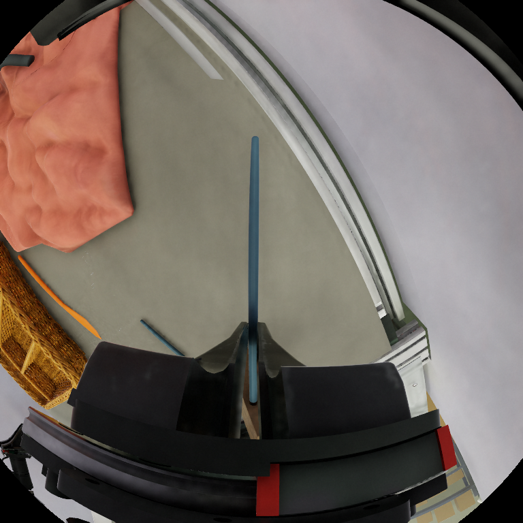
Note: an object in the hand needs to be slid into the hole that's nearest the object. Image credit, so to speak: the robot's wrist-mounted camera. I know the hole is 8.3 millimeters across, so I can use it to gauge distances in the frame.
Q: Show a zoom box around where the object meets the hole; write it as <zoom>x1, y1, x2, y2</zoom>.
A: <zoom>210, 340, 310, 440</zoom>
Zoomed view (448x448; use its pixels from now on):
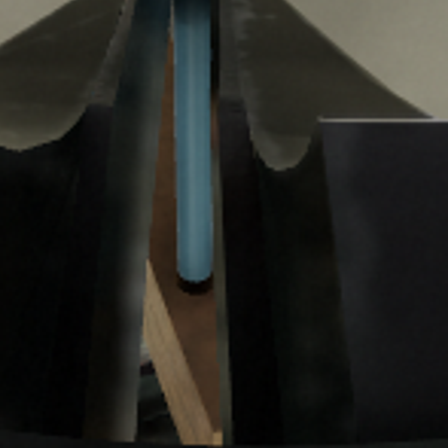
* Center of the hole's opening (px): (195, 278)
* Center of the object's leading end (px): (195, 270)
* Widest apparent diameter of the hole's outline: 43 px
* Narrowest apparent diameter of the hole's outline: 34 px
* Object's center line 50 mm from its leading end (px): (194, 104)
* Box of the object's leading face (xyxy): [178, 257, 212, 284]
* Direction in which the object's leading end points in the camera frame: [-0.02, 0.94, 0.35]
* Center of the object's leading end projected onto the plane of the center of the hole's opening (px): (195, 278)
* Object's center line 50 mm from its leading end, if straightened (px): (197, 109)
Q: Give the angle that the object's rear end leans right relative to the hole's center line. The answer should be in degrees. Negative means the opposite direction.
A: -1
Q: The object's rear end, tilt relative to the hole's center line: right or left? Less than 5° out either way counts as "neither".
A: neither
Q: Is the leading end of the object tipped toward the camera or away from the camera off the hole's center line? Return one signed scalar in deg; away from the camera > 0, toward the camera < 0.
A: -1
